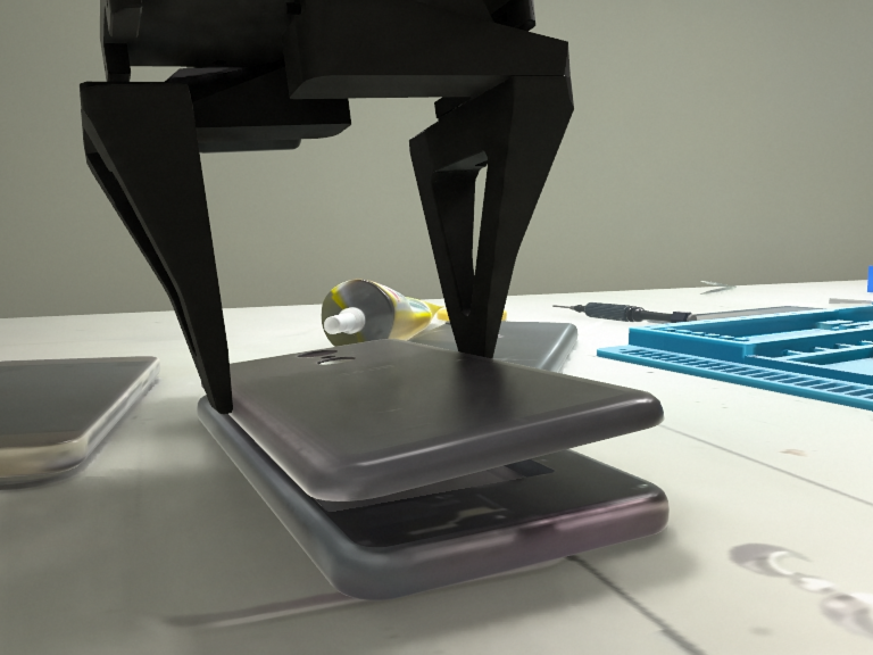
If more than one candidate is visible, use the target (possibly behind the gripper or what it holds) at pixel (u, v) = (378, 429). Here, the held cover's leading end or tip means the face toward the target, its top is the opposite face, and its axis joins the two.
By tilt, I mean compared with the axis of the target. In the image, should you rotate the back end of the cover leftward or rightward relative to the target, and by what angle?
Rightward, 5°

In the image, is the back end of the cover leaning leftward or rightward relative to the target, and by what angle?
Leftward, 5°
